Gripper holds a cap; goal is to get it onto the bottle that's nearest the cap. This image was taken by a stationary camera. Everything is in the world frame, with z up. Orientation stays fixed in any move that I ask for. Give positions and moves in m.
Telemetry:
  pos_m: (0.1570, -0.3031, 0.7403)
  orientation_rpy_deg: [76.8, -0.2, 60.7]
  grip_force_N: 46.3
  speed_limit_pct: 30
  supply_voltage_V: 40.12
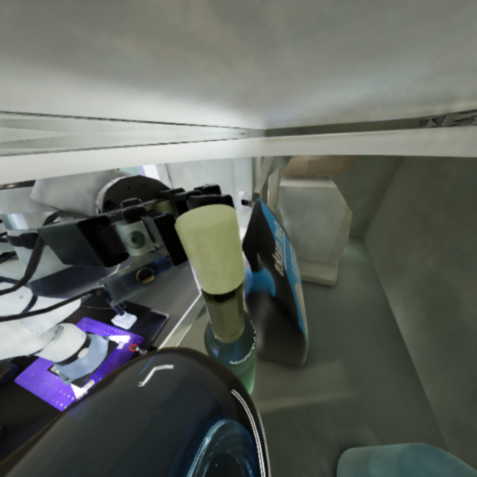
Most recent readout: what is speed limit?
30%
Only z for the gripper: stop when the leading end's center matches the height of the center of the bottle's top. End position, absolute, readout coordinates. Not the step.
(0.1570, -0.3031, 0.7373)
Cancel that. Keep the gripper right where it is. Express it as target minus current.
(0.0000, 0.0000, 0.0000)
